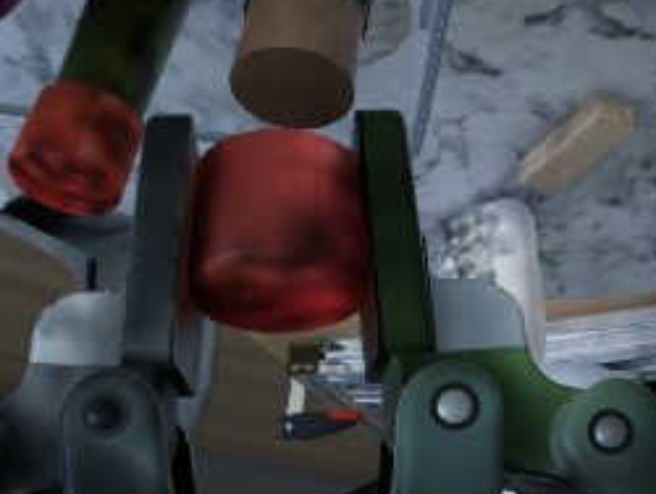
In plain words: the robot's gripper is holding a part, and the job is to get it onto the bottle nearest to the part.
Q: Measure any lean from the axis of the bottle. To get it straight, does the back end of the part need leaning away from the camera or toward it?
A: Away from the camera

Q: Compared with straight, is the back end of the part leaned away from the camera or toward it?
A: Toward the camera

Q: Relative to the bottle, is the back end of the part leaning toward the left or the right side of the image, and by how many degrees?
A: Toward the right side, 9 degrees

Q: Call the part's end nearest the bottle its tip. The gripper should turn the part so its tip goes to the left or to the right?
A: So the tip goes to the right.

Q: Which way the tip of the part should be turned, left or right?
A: It should be turned to the right.
